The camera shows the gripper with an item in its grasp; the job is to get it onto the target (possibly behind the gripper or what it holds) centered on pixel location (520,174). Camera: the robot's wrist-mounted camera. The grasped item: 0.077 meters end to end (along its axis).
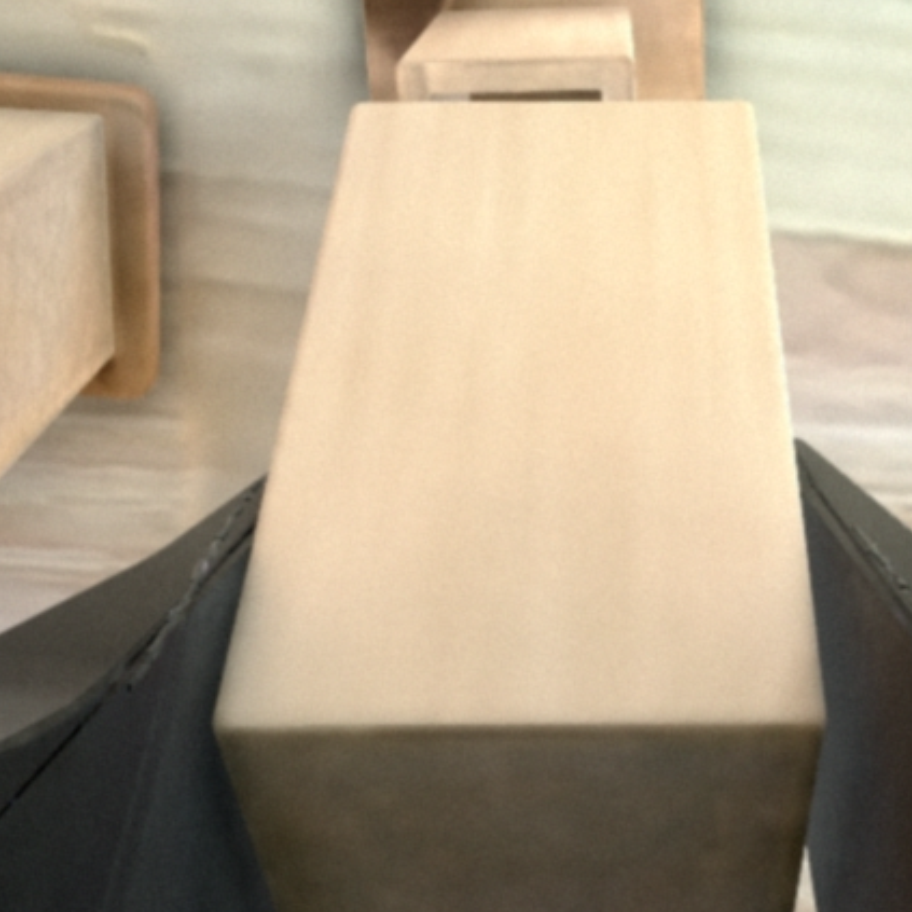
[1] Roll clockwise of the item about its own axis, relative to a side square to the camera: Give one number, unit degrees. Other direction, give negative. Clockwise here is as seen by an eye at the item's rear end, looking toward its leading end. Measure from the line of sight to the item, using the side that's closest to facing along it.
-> -4
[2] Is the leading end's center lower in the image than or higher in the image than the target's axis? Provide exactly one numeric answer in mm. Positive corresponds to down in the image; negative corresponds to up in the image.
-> 3
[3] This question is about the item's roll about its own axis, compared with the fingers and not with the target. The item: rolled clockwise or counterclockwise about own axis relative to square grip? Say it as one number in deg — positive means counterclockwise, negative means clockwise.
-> 1
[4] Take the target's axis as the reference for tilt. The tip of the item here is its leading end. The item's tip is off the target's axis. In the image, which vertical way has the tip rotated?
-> Up
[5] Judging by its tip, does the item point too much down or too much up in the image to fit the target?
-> up
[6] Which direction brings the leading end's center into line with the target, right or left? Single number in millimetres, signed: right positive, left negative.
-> -6
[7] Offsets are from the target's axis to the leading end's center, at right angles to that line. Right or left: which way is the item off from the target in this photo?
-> It's off to the right.
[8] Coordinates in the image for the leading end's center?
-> (560, 260)
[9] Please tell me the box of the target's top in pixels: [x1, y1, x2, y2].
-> [392, 53, 641, 289]
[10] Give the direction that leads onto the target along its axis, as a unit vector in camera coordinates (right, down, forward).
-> [0.00, -0.36, 0.93]
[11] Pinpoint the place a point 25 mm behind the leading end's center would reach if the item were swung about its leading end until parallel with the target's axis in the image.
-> (552, 331)
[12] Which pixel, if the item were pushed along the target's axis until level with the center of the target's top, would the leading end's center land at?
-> (567, 194)
